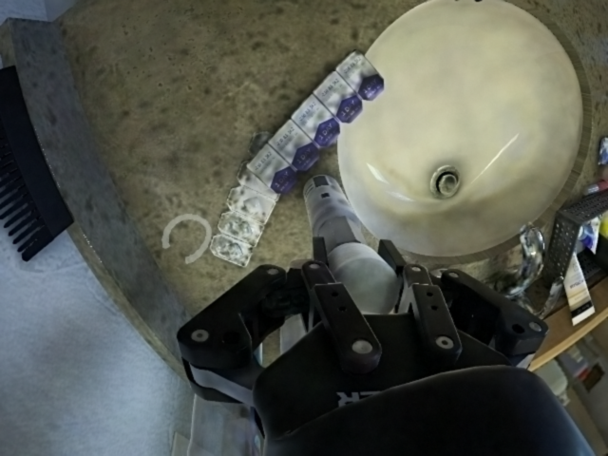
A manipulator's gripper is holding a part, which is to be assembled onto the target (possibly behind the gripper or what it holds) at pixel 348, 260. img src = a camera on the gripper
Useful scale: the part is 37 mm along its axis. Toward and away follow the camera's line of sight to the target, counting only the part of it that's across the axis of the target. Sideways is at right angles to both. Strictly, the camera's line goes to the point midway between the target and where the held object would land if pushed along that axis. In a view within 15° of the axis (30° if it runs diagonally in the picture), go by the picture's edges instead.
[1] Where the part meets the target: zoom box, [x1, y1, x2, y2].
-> [280, 210, 420, 350]
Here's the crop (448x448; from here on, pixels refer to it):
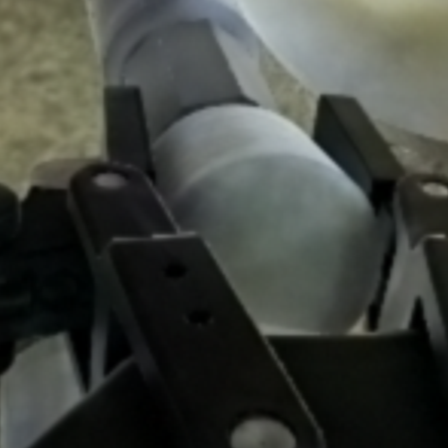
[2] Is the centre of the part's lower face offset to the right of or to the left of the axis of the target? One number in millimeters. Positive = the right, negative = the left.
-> -0.3
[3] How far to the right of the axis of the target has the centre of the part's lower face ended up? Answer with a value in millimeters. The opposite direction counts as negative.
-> -0.3
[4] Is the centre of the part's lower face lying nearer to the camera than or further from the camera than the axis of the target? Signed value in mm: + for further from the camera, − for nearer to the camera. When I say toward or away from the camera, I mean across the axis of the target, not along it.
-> -2.3
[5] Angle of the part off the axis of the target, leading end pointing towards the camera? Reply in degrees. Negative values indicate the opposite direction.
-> -21
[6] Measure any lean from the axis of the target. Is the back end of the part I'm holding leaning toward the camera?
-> Yes.
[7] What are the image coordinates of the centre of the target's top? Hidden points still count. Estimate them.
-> [218, 161]
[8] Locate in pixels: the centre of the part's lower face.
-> [230, 195]
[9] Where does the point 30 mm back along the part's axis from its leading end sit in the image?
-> [260, 252]
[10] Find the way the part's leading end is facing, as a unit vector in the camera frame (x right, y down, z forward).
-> [0.01, -0.14, 0.99]
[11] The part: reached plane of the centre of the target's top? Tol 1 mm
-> no
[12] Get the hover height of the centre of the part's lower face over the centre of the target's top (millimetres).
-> 13.8 mm
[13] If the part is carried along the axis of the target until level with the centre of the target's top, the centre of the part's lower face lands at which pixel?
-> [214, 152]
